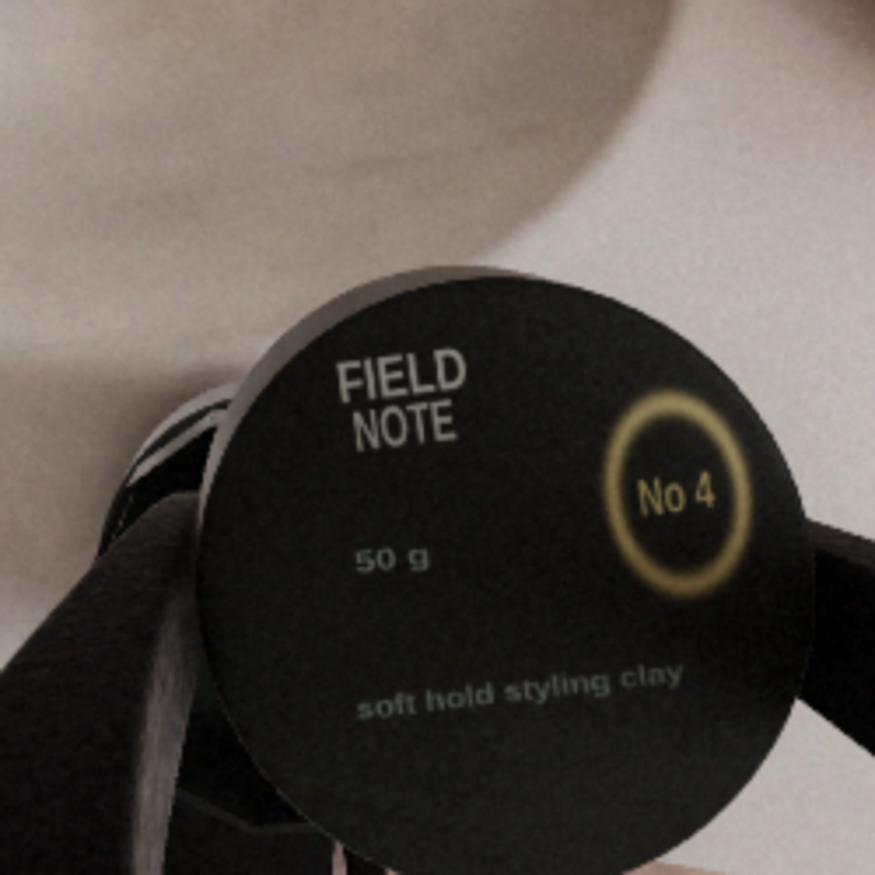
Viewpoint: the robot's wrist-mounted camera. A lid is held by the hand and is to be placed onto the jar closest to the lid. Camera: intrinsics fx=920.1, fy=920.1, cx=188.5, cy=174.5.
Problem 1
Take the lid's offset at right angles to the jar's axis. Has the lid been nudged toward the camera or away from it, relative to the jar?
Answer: Toward it
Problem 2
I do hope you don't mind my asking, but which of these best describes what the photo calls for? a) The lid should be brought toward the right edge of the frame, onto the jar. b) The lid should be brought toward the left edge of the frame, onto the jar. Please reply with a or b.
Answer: b
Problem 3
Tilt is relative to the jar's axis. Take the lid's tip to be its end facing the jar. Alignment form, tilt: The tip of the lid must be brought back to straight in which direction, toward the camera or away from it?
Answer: The tip must be brought back 4° away from the camera.
